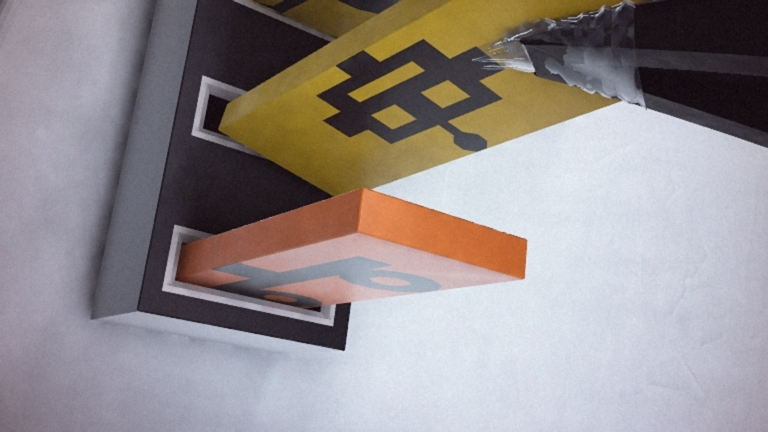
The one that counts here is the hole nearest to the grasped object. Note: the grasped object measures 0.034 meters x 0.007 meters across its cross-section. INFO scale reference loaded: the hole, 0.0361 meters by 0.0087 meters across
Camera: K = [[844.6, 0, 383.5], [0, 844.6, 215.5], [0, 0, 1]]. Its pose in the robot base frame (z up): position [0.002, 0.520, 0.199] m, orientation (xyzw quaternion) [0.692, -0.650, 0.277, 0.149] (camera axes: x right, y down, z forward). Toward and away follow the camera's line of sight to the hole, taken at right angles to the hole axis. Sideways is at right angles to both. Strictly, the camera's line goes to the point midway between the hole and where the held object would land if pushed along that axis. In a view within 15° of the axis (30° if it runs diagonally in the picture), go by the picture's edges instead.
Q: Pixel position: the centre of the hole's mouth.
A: [280, 133]
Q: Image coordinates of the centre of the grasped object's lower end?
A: [285, 154]
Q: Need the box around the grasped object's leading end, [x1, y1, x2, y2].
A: [216, 103, 347, 201]
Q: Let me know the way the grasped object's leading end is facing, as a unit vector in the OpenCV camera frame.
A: [-0.63, 0.19, 0.75]
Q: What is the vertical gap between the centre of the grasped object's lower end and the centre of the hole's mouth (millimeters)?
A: 4.5
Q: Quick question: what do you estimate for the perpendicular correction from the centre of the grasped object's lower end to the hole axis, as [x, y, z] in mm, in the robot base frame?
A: [6.0, -1.0, 0.0]
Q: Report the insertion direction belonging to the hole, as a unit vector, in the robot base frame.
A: [0.00, 0.00, -1.00]
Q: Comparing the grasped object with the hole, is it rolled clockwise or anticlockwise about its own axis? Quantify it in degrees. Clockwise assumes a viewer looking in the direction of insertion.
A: 11.3° clockwise
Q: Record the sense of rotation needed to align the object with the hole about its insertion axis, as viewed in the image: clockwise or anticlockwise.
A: anticlockwise
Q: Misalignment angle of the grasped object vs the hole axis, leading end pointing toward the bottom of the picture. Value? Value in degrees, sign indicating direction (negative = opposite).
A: 0.4
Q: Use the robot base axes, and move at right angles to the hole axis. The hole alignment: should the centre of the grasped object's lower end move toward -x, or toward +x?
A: +x
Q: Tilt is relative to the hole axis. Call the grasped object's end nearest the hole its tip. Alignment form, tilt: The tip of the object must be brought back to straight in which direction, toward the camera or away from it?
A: The tip must be brought back 5.0° away from the camera.
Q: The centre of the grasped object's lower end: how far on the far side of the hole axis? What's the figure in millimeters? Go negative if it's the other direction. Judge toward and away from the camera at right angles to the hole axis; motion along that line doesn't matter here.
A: -3.9
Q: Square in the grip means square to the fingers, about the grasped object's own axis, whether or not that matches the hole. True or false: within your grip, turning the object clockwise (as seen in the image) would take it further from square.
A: True
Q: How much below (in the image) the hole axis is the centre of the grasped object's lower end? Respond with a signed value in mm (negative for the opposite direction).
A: 4.7
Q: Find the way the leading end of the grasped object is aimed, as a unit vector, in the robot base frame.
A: [-0.05, 0.07, -1.00]
